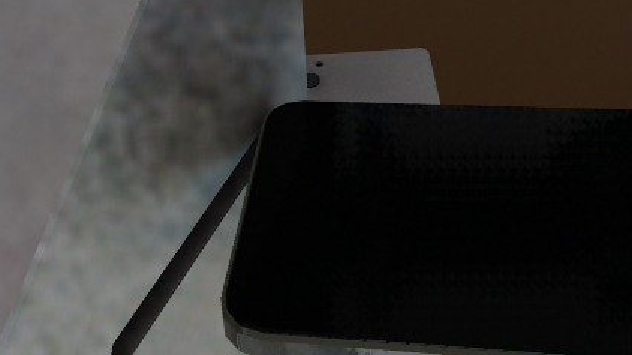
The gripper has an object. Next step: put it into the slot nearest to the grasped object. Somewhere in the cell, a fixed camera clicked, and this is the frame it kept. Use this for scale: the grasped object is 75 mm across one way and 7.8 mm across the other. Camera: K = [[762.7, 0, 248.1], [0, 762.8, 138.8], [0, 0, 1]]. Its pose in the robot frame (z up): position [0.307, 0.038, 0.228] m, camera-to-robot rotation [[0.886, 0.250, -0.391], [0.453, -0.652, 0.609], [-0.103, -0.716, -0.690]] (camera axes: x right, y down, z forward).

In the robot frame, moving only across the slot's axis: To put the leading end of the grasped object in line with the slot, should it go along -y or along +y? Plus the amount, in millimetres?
1.0 mm -y
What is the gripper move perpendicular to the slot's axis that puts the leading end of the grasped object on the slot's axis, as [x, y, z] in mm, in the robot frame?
[0.0, -1.0, -10.5]
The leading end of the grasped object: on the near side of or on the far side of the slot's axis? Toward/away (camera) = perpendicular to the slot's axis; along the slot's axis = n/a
near side
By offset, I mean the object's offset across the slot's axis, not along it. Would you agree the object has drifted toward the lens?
Yes
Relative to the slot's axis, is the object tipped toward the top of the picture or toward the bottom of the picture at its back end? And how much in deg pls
15 degrees up
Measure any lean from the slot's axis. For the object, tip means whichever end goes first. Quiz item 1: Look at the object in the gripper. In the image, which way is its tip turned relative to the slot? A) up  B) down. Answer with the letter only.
B
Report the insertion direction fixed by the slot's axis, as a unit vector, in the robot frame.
[-1.00, 0.00, 0.00]
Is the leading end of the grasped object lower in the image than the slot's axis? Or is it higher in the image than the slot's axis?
higher
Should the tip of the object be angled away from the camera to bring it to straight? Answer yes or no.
yes
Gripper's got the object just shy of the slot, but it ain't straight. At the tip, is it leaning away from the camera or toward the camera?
Toward
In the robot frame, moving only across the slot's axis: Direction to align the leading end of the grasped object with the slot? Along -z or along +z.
-z
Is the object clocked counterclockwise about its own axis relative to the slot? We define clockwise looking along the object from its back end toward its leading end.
no
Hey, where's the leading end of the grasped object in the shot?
(245,205)
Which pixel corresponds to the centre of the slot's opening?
(207,225)
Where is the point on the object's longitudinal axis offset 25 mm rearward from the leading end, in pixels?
(360,211)
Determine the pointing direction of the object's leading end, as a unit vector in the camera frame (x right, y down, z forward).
[-0.99, -0.04, 0.16]
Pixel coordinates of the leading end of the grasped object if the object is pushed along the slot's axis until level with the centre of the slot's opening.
(202,192)
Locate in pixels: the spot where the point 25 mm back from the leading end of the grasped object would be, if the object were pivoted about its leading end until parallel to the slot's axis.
(352,240)
